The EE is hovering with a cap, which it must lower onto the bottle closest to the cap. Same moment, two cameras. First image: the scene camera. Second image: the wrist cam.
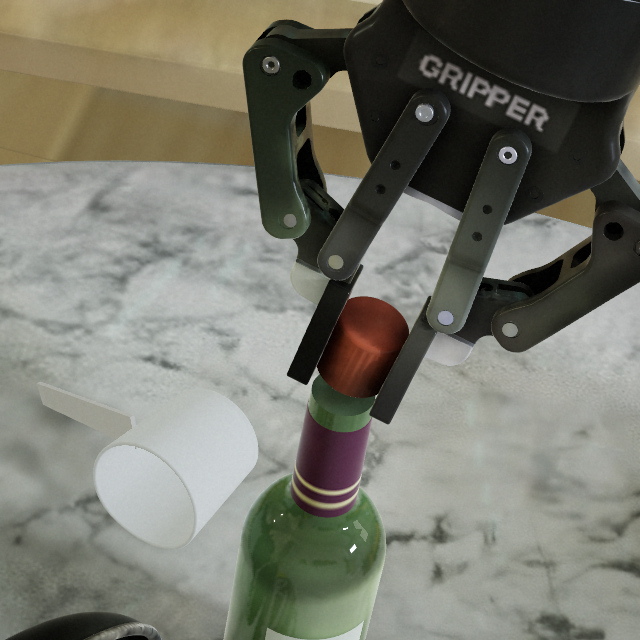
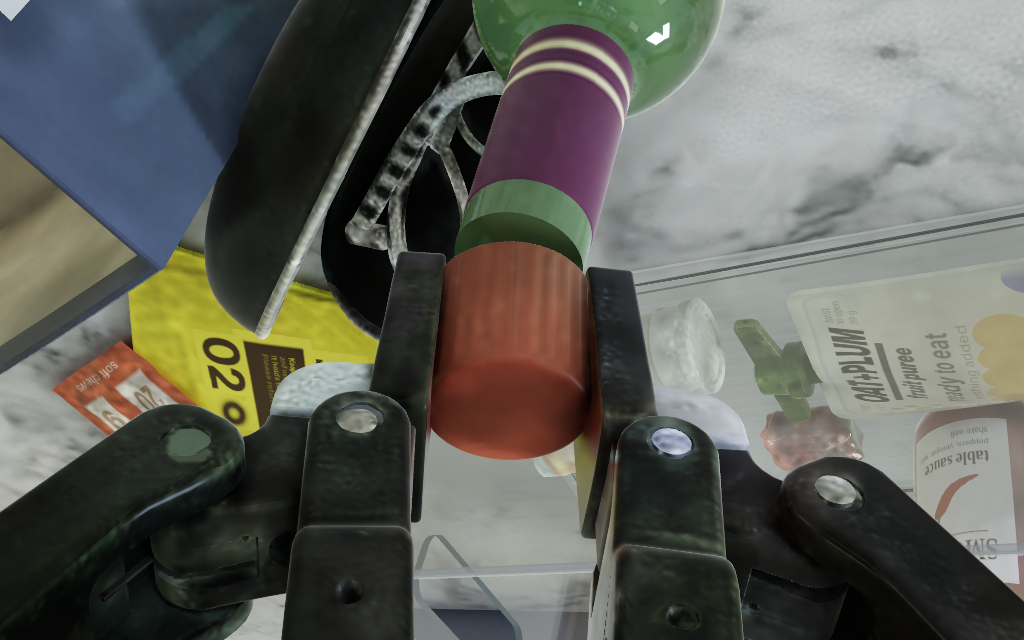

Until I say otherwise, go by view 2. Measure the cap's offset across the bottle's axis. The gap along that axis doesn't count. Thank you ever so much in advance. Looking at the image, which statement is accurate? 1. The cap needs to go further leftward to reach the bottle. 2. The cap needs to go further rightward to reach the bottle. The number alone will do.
1
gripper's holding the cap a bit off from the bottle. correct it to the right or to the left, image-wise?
to the left
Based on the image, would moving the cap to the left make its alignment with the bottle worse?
No
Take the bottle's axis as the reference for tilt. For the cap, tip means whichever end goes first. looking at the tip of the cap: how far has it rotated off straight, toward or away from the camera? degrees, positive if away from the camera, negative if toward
+3.0°
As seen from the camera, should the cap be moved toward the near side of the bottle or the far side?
far
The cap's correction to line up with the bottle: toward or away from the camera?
Away
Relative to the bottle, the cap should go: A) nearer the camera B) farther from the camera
B
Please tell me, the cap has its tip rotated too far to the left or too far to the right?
Too far to the left.
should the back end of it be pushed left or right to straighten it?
left
